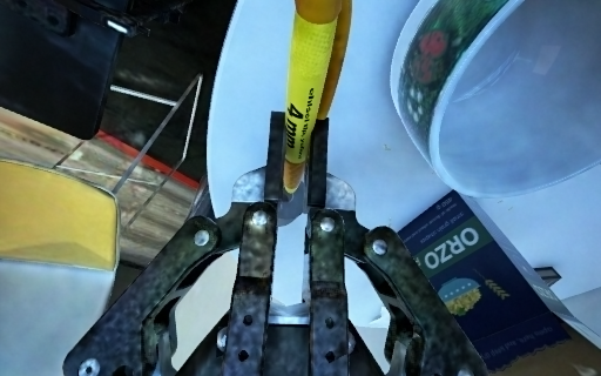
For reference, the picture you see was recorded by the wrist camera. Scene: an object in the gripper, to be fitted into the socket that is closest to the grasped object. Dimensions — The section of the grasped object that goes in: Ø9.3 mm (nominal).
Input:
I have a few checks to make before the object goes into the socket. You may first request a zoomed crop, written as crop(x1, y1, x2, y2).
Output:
crop(220, 140, 340, 260)
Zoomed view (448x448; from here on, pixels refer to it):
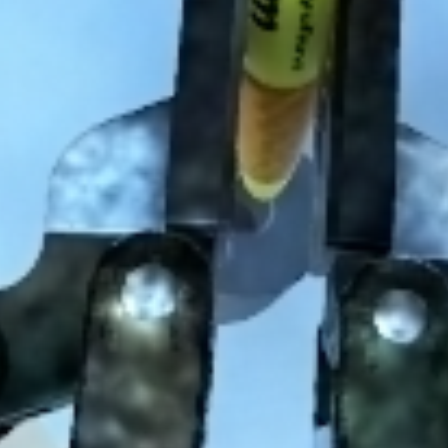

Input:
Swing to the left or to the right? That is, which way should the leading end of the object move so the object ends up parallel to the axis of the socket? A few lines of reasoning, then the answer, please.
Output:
Leading end at (263, 187)
50 mm back along its center line: (281, 52)
If it were straight, that would be at (352, 65)
The difference has a component of 69.5 px to the left
At about 7.28 px/mm, that's 69.5 / 7.28 = 9.5 mm
Its rear end leans asin(9.5 / 50) = 11° that way, so its leading end points to the right
Final answer: Left

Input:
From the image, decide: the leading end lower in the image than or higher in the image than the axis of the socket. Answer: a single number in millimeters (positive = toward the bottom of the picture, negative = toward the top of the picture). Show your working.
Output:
Leading end at (263, 187), socket at (242, 206)
Gap along the axis ≈ 18.0 mm
Pushed straight in, it lands at (241, 217)
Its miss has a component of 11.0 px toward the bottom of the picture
Scale that way ≈ 4.83 px/mm
Offset = 11.0 / 4.83 = 2.3 mm
Final answer: 2.3
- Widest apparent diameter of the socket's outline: 58 px
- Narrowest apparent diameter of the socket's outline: 54 px
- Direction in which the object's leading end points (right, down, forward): [-0.08, 0.36, 0.93]
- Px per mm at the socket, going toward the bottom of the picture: 4.8
